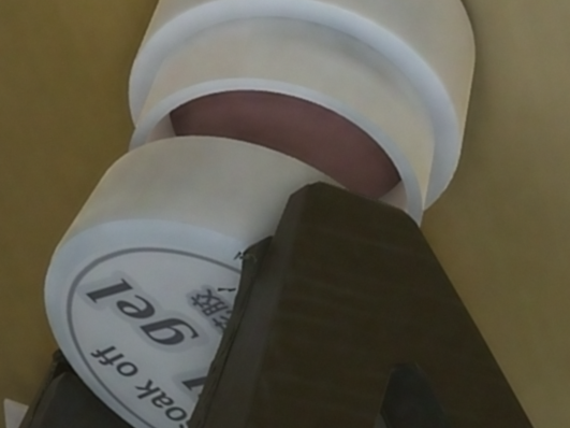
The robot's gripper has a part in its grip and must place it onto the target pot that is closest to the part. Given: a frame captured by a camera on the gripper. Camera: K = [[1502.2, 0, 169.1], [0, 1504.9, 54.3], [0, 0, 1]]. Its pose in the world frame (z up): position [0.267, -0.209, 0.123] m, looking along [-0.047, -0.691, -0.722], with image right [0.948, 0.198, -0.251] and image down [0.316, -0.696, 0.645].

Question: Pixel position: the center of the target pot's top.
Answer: (271, 191)
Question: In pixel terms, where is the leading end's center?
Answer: (254, 273)
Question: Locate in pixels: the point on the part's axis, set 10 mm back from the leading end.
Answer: (214, 352)
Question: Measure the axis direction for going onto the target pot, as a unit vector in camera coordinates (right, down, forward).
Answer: [0.25, -0.65, 0.72]
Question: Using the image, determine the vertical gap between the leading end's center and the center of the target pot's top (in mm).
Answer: 8
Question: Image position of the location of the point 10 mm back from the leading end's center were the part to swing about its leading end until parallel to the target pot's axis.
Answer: (231, 358)
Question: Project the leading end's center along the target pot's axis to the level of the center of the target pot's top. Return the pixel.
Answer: (272, 209)
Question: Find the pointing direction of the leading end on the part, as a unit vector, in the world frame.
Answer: [0.16, 0.02, -0.99]
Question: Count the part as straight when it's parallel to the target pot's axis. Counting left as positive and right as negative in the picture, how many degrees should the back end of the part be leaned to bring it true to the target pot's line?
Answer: -9°
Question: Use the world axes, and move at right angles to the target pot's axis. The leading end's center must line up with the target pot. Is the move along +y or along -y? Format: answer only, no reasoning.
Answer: +y
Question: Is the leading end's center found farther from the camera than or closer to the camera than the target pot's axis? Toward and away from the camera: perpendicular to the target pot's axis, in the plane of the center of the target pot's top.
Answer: Farther
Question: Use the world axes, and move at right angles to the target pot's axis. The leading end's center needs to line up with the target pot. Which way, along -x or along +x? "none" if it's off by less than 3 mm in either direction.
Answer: none
